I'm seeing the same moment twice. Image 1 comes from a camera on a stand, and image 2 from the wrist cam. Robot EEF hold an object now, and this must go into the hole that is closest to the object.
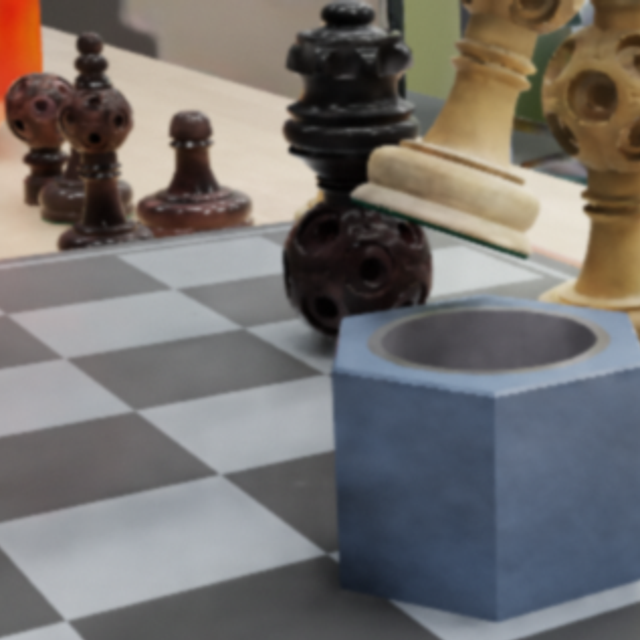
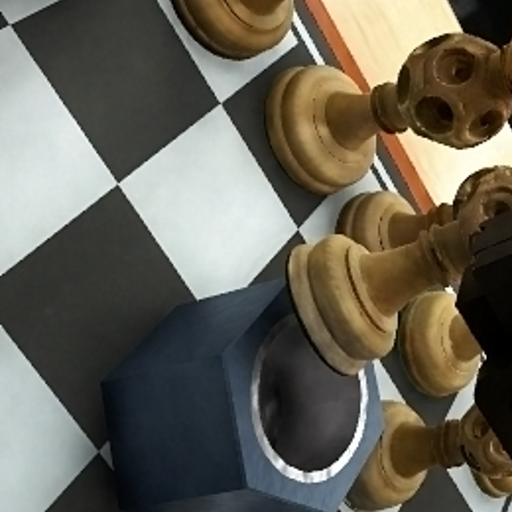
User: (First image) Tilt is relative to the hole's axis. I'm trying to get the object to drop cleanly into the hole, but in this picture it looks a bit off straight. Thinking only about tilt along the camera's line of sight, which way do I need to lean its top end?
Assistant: Toward the camera

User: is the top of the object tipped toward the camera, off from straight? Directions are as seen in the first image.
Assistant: no

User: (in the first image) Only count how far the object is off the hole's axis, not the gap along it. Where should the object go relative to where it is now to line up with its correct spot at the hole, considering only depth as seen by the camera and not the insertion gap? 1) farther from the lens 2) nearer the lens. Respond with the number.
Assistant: 2

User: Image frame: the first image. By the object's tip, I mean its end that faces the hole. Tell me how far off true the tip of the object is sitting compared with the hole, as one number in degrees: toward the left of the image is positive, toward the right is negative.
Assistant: 19°

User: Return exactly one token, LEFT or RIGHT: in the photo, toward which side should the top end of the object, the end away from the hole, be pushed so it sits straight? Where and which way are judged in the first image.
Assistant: LEFT

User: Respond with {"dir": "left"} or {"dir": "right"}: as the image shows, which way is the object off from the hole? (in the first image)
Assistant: {"dir": "left"}

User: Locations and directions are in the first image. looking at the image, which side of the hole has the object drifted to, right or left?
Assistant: left
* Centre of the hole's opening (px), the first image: [488, 338]
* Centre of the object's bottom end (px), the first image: [439, 231]
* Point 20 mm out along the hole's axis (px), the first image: [487, 202]
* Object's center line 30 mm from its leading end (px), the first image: [500, 41]
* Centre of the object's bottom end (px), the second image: [322, 311]
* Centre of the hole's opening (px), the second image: [312, 394]
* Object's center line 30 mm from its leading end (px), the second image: [457, 246]
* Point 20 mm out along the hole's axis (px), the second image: [390, 378]
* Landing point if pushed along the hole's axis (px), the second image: [275, 323]
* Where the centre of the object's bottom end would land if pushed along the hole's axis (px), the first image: [440, 309]
